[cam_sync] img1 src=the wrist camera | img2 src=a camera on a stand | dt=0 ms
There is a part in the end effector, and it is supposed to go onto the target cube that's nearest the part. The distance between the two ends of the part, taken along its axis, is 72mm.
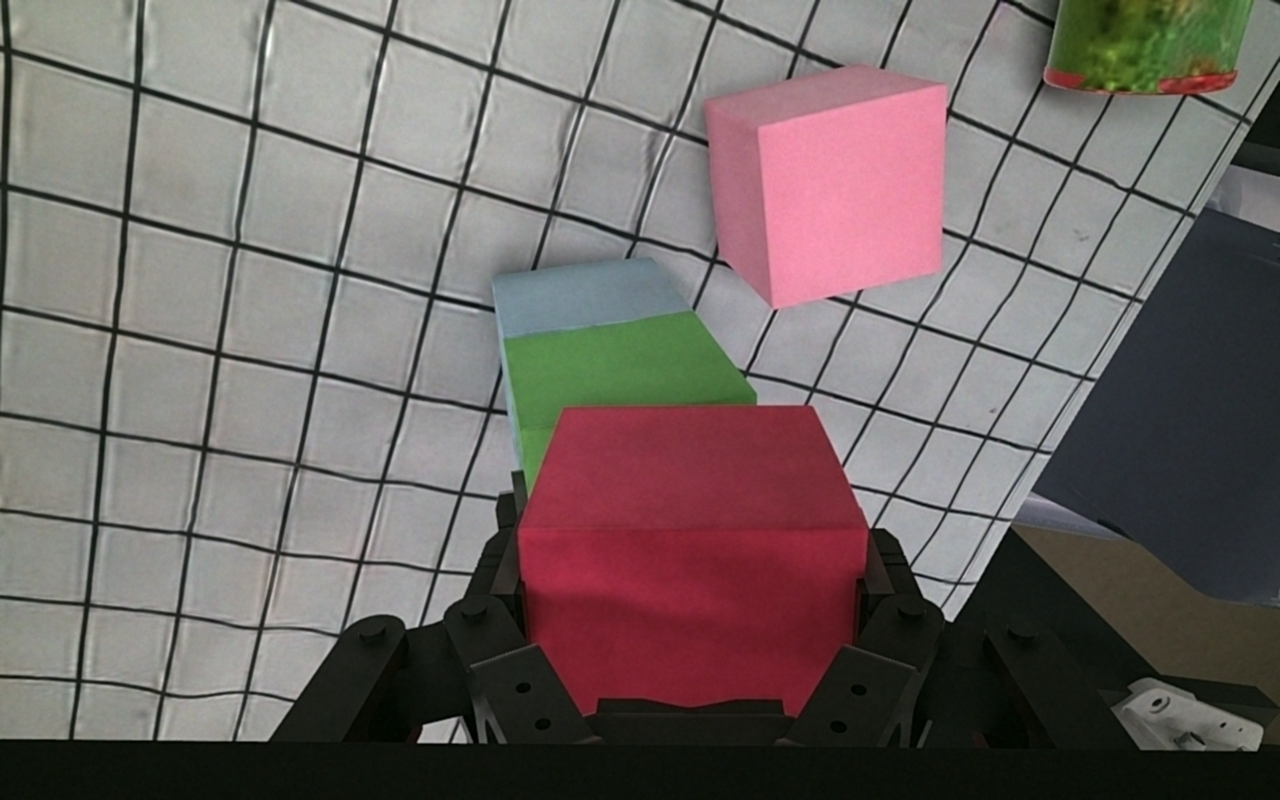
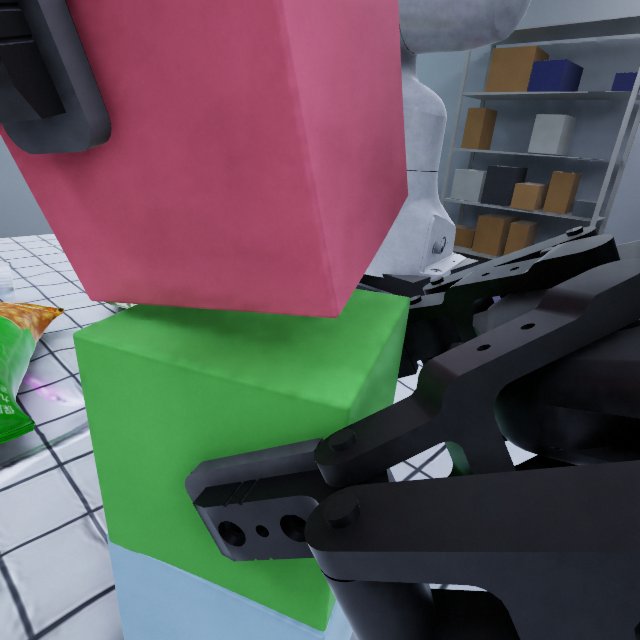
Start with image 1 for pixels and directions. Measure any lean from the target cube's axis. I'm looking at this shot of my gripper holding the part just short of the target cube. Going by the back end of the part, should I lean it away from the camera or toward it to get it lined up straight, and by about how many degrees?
Away from the camera, 14°
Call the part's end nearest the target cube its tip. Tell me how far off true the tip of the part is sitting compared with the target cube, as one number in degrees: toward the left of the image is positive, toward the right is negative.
-12°
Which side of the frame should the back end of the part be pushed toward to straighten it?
Right
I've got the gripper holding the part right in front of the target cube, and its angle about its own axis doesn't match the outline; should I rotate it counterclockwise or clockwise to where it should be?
Rotate it 2° counterclockwise.
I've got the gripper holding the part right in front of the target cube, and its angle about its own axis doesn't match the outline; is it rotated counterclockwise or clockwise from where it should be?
It's rotated 2° clockwise from where it should be.
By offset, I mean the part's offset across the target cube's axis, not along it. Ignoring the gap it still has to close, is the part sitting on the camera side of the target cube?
Yes
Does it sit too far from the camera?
No.
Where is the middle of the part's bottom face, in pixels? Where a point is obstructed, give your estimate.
(688, 517)
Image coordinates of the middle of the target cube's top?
(647, 507)
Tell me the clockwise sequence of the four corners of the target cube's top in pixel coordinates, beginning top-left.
(519, 429), (759, 392), (755, 572), (545, 612)
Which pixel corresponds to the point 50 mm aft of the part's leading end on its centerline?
(688, 615)
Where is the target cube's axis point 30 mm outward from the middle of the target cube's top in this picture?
(671, 568)
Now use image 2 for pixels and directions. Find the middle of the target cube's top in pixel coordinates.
(270, 310)
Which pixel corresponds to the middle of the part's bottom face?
(265, 244)
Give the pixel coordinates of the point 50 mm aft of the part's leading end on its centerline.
(212, 44)
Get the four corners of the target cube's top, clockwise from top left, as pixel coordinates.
(67, 331), (231, 263), (412, 295), (350, 407)
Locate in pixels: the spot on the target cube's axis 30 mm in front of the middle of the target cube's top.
(272, 202)
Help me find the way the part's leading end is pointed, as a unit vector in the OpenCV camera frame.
[0.18, 0.82, 0.54]
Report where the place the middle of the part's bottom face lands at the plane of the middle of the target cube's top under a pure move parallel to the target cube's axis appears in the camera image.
(264, 297)
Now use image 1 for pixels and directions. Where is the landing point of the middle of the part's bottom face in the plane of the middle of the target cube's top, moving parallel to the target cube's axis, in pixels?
(674, 486)
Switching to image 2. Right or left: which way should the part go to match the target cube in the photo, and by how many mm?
Right, 2 mm
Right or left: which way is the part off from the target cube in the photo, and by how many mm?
Left, 2 mm
